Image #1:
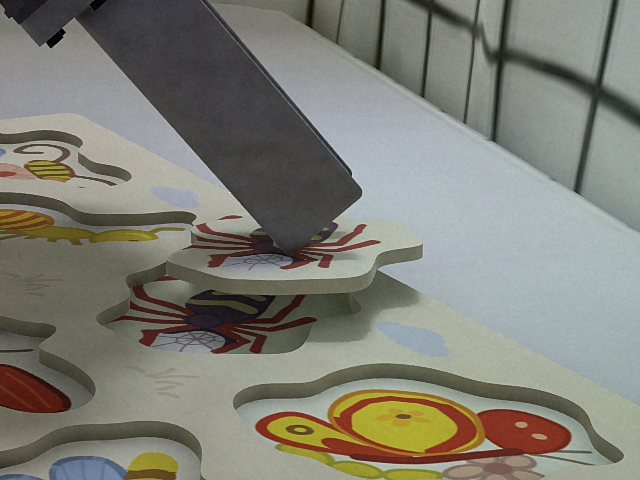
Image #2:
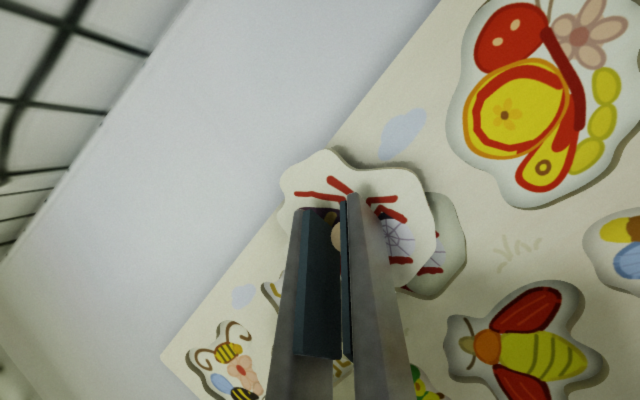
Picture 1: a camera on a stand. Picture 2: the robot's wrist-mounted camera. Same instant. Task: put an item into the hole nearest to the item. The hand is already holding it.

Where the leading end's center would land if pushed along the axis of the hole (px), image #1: [287, 290]
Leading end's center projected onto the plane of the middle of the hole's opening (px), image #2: [352, 217]
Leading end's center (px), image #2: [347, 224]
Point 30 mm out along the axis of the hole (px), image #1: [230, 179]
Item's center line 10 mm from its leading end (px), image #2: [341, 235]
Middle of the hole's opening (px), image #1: [226, 302]

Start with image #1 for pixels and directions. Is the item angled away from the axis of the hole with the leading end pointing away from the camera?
No

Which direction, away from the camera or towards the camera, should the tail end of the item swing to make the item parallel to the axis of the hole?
Towards
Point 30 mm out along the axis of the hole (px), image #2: [373, 281]

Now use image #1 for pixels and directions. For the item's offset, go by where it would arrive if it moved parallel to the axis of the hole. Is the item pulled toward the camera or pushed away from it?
pushed

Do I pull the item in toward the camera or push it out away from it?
Pull it in toward the camera, 9.5 mm.
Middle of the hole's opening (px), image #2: [382, 244]
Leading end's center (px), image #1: [289, 255]
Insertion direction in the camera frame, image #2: [0.31, -0.25, 0.92]
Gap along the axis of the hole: 8.9 mm
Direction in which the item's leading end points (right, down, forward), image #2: [0.35, -0.31, 0.89]
